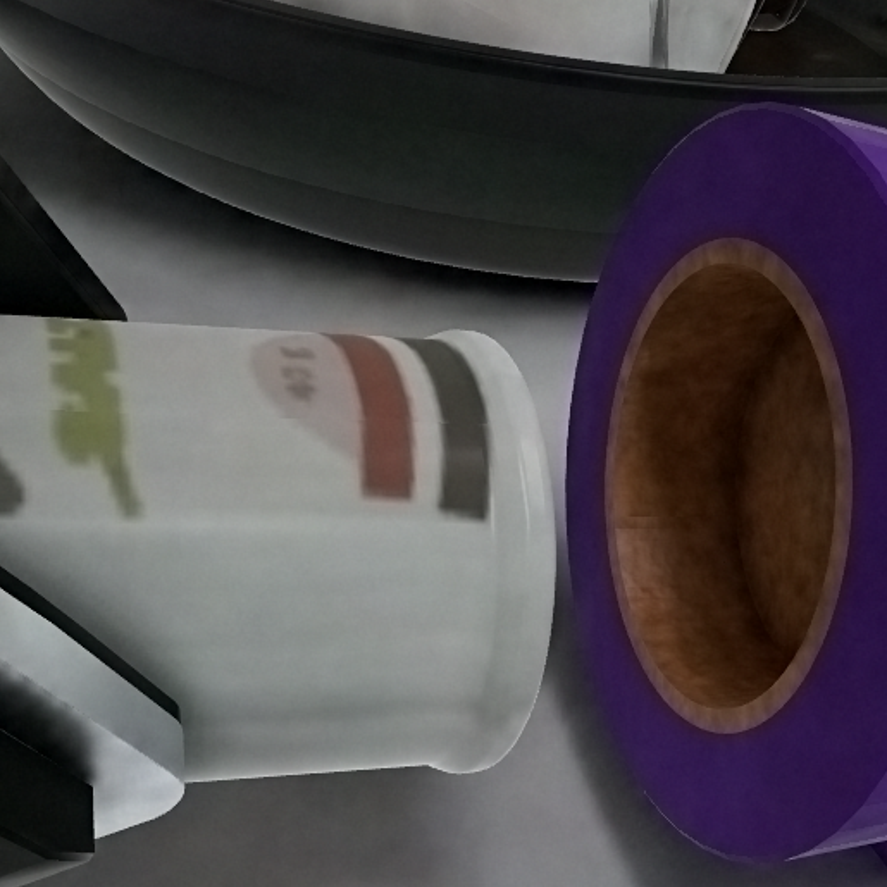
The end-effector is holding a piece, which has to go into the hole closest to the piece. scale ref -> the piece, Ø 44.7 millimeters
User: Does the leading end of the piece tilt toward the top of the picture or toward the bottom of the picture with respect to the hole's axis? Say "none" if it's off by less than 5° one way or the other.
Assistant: none
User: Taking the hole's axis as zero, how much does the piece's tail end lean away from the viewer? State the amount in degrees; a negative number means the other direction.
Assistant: -1
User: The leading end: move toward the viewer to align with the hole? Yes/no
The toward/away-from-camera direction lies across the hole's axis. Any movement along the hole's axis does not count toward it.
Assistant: Yes
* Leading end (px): (472, 551)
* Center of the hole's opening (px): (707, 487)
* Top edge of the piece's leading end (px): (473, 334)
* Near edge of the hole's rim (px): (835, 482)
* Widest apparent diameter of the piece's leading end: 438 px
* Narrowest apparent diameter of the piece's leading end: 153 px
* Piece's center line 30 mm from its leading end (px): (135, 554)
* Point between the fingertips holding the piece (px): (70, 582)
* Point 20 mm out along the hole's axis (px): (531, 484)
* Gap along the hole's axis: 23 mm
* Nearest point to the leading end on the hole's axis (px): (497, 483)
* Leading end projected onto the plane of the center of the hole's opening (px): (675, 548)
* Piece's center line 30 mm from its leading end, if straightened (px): (134, 556)
